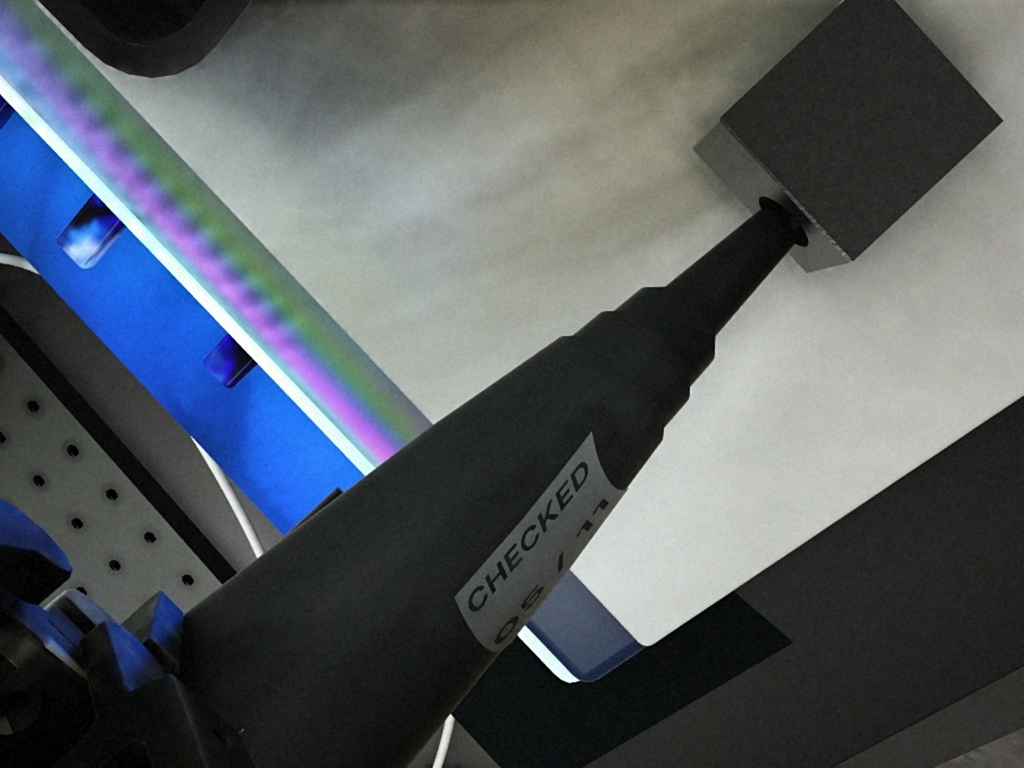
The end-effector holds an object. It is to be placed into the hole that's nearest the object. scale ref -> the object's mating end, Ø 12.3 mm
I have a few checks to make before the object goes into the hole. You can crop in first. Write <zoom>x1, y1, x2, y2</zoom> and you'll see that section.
<zoom>660, 150, 880, 370</zoom>
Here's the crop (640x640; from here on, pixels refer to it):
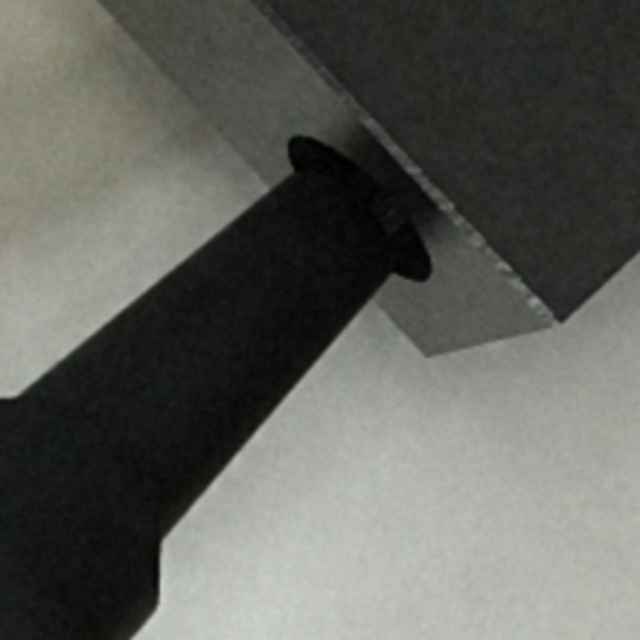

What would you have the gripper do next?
Tilt the object's rear end 12 deg away from the camera, pivoting on its leading end. Shift the object 1.9 mm toward the camera. Then push it straight in.
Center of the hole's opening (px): (358, 209)
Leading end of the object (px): (337, 227)
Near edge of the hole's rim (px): (381, 187)
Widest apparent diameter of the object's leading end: 147 px
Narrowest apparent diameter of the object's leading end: 73 px
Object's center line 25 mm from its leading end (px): (92, 463)
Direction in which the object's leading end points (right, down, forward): [0.72, -0.67, 0.19]
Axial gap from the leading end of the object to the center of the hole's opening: 1.4 mm
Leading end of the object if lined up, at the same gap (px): (344, 222)
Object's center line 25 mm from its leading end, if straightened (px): (73, 474)
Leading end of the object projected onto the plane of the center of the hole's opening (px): (351, 213)
